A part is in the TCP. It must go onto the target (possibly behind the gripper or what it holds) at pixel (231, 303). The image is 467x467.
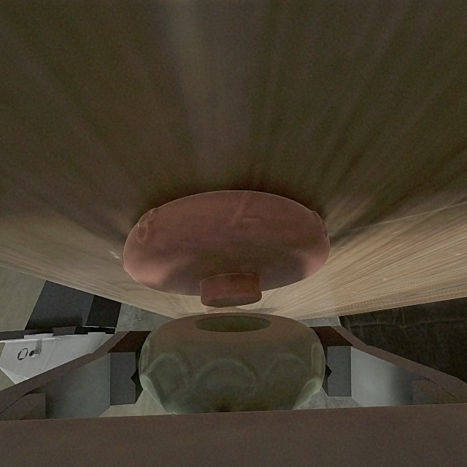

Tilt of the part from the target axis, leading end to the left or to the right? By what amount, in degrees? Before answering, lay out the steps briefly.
Leading end at [232, 322]
20 mm back along its center line: [232, 378]
If it were straight, that would be at [235, 383]
The difference has a component of 3.2 px to the left
At about 2.67 px/mm, that's 3.2 / 2.67 = 1.2 mm
Its rear end leans asin(1.2 / 20) = 3° that way, so its leading end points to the right
=> 3° right
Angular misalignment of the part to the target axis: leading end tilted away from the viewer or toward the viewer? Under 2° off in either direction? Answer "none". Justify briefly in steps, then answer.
Leading end at [232, 322]
20 mm back along its center line: [232, 378]
If it were straight, that would be at [235, 383]
The difference has a component of 2.9 px away from the viewer
At about 0.63 px/mm, that's 2.9 / 0.63 = 4.6 mm
Its rear end leans asin(4.6 / 20) = 13° that way, so its leading end points toward the viewer
=> Toward
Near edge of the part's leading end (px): [231, 347]
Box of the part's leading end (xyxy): [151, 311, 311, 347]
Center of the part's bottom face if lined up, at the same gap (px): [233, 321]
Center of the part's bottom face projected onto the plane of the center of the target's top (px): [231, 304]
